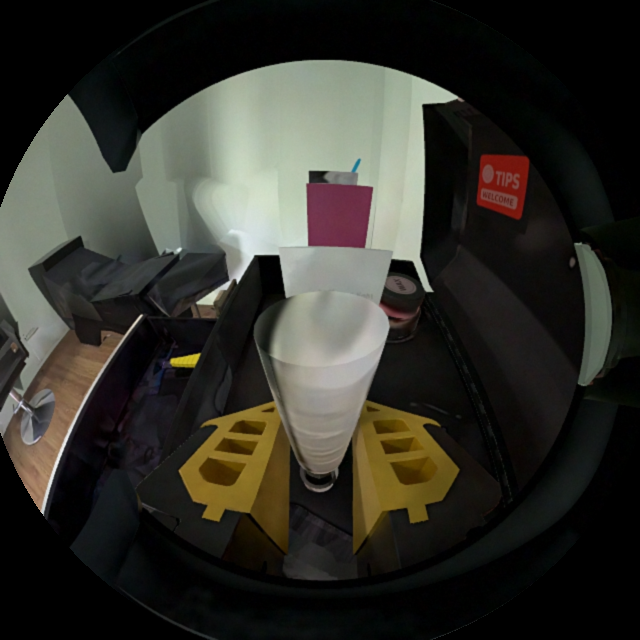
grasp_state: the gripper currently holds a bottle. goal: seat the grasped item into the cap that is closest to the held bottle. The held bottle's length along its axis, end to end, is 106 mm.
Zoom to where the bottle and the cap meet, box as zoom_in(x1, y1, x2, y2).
zoom_in(280, 400, 380, 500)
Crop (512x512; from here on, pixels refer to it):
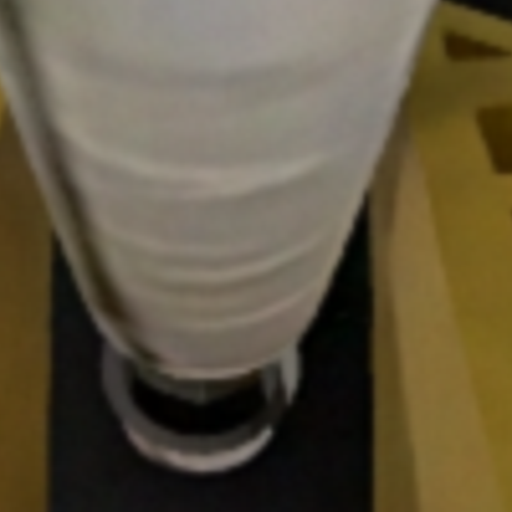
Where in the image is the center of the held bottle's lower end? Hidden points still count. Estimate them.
[199, 334]
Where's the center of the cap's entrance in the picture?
[199, 365]
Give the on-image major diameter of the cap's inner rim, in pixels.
157
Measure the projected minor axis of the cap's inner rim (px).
140
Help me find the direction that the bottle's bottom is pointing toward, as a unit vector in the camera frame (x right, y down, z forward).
[-0.01, 0.80, 0.60]
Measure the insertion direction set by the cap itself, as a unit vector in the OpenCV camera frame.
[-0.02, 0.77, 0.64]
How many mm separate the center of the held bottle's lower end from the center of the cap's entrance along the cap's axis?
Unclear from nearly end-on: probably 3 to 19 mm. A side view would settle it.
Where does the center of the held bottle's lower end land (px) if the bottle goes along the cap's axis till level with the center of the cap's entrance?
[198, 351]
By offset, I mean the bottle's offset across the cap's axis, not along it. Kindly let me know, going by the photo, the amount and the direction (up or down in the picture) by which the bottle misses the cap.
Up, 1.8 mm
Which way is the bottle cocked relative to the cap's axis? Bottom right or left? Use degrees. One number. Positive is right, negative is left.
0
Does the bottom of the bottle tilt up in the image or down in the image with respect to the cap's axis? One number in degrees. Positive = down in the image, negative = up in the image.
3
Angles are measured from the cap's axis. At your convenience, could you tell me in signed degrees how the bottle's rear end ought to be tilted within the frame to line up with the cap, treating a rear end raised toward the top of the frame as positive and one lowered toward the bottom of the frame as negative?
-3°
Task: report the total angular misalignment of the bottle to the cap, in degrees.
3
